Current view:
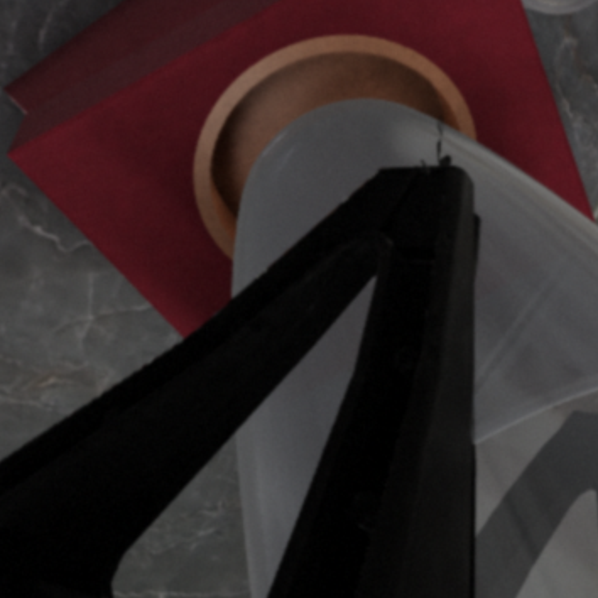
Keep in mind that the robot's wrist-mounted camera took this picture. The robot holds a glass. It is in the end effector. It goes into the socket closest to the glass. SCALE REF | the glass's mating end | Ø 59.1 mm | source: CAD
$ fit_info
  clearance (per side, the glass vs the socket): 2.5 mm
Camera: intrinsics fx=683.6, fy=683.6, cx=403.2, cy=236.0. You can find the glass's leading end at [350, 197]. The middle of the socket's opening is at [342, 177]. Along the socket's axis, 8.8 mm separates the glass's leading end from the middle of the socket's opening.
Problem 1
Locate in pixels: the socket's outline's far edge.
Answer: [381, 271]
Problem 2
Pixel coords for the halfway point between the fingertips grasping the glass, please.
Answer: [524, 328]
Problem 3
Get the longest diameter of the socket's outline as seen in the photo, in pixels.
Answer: 258
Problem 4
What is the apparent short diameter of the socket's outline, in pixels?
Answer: 225
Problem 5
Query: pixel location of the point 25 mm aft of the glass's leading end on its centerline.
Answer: [383, 257]
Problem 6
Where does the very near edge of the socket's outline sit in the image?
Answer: [294, 61]
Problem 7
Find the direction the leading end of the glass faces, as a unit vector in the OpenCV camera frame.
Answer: [-0.34, -0.56, 0.76]
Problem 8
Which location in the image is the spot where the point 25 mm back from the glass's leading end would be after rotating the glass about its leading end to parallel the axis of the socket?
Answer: [373, 254]
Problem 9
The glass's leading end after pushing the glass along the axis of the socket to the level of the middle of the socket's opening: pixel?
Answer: [343, 180]
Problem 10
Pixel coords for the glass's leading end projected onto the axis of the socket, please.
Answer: [349, 194]
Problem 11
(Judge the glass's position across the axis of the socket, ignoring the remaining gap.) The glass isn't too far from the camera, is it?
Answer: Yes, it is.
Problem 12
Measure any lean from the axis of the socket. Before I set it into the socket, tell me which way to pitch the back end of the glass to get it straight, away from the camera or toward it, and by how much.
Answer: Toward the camera by 4°
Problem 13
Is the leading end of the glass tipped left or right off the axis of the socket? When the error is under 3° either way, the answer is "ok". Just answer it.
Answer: Left
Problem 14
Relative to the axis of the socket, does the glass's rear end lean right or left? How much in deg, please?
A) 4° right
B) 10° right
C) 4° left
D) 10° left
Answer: A
